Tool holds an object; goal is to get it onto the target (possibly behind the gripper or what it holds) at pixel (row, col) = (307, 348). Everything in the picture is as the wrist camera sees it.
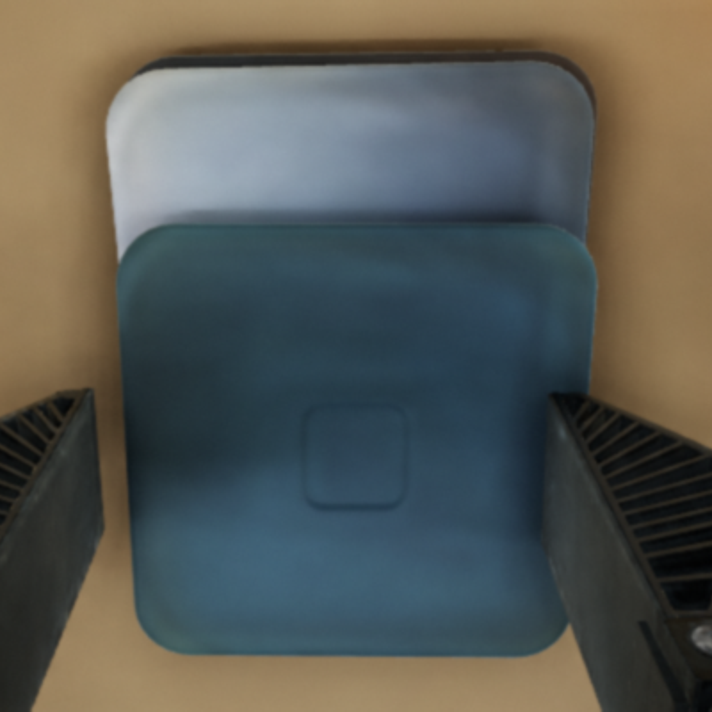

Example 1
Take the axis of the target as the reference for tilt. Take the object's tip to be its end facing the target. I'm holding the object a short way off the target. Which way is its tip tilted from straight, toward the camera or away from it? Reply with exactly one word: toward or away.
away
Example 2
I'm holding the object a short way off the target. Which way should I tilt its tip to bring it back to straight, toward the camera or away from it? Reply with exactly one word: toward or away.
toward
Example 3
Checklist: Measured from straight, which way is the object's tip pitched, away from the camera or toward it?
The tip is pitched 5° away from the camera.
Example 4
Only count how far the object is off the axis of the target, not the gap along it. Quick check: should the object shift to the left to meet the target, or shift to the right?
It should shift to the left.
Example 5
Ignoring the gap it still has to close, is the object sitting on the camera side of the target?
No
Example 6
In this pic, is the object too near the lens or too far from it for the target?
Too far
